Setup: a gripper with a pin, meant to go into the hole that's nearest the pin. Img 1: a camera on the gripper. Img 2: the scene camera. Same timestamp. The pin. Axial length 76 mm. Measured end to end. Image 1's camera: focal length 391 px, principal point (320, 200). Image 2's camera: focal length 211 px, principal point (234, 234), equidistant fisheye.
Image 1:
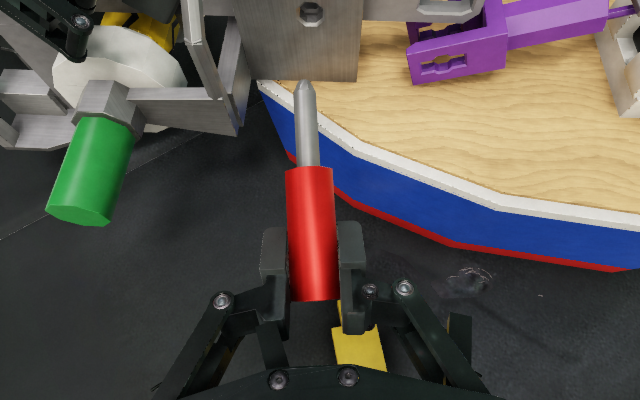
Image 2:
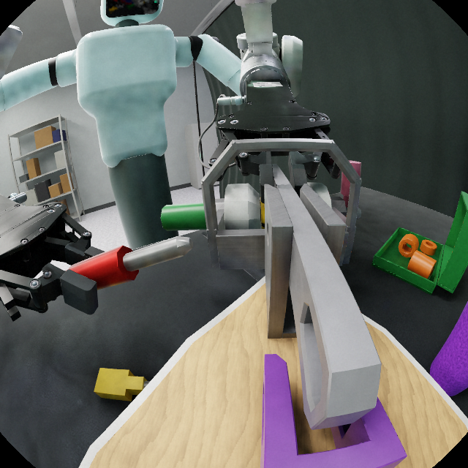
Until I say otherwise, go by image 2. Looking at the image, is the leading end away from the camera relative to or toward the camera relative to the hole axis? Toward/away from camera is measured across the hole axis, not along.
Away
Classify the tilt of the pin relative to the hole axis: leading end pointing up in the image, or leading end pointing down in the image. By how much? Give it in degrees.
Up, 16°
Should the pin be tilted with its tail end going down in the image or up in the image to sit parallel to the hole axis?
Up
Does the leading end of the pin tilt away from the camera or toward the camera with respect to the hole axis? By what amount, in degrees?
Toward, 1°
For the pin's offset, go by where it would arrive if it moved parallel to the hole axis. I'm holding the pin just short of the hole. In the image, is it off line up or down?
down
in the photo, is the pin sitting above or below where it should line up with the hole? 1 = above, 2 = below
2
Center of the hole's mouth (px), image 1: (310, 14)
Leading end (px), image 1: (304, 81)
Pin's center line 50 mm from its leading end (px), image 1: (311, 219)
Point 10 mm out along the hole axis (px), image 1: (308, 33)
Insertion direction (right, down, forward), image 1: [0.06, -0.91, 0.41]
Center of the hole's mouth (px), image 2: (268, 236)
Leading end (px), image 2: (191, 242)
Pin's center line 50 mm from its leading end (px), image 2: (104, 270)
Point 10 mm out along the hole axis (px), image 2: (242, 236)
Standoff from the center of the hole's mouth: 30.9 mm
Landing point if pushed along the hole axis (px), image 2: (268, 241)
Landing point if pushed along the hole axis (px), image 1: (310, 19)
